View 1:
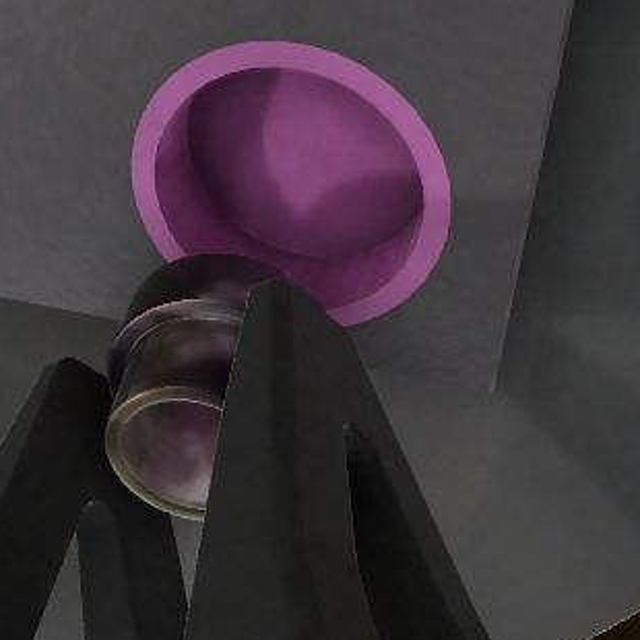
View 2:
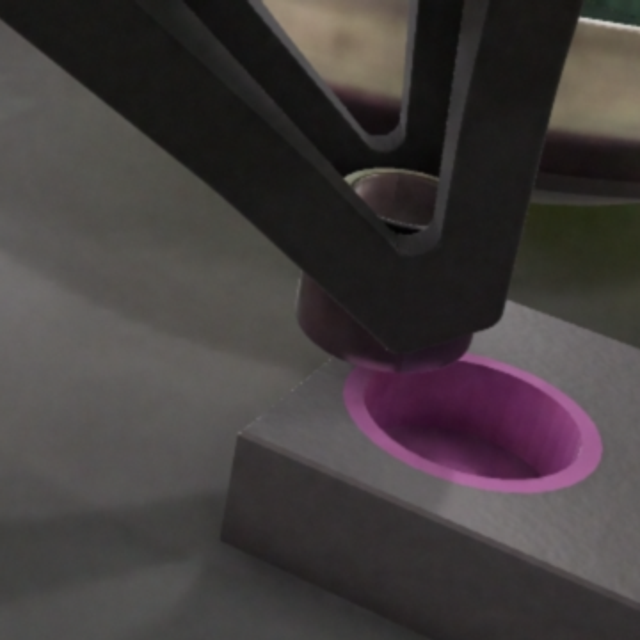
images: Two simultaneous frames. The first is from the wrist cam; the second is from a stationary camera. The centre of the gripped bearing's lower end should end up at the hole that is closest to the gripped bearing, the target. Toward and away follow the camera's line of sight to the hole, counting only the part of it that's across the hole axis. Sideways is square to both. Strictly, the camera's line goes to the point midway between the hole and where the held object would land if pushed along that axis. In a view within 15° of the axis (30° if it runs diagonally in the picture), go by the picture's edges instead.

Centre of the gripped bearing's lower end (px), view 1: [231, 341]
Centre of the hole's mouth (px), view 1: [284, 197]
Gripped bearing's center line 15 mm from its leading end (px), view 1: [201, 430]
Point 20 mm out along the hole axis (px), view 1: [231, 303]
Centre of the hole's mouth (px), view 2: [473, 414]
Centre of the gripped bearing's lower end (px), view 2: [383, 324]
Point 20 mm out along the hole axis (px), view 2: [512, 279]
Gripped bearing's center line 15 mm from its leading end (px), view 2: [403, 226]
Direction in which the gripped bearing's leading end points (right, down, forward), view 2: [-0.16, 0.80, 0.58]
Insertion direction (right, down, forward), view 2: [-0.19, 0.84, 0.51]
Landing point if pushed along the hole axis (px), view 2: [375, 358]
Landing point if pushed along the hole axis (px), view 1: [244, 313]

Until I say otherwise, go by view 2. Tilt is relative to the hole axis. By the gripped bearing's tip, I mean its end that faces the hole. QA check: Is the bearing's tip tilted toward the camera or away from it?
The tip is tilted 5° away from the camera.

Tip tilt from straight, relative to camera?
5° away from the camera.

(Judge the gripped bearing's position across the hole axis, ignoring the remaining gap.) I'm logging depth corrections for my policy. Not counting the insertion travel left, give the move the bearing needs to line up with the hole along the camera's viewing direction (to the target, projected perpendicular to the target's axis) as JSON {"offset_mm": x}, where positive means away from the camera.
{"offset_mm": -8.4}

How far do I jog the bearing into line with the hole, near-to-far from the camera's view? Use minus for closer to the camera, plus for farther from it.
-8.4 mm

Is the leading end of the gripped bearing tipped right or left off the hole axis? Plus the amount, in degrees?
Right, 1 deg

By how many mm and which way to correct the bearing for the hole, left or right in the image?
14.8 mm right

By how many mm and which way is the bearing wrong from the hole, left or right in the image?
14.8 mm left
